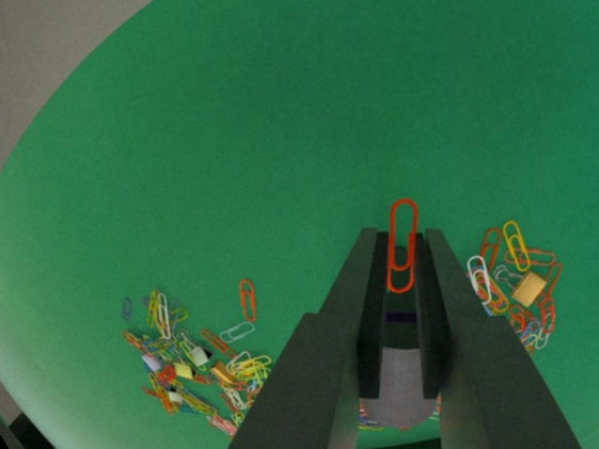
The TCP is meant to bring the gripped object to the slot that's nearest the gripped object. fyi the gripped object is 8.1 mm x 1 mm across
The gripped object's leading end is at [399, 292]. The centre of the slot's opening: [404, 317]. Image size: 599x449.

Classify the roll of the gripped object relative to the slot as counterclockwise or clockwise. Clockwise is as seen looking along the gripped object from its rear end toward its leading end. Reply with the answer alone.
Counterclockwise

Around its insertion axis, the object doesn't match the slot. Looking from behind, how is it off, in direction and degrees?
Counter-clockwise by 13°

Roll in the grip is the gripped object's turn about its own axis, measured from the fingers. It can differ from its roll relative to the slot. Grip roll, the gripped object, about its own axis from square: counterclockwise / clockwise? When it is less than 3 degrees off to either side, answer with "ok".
Counterclockwise
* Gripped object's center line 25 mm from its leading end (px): [402, 208]
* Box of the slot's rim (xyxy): [385, 313, 423, 321]
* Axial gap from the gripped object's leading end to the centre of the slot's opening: 9 mm
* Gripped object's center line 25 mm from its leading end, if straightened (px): [402, 208]
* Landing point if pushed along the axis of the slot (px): [399, 317]
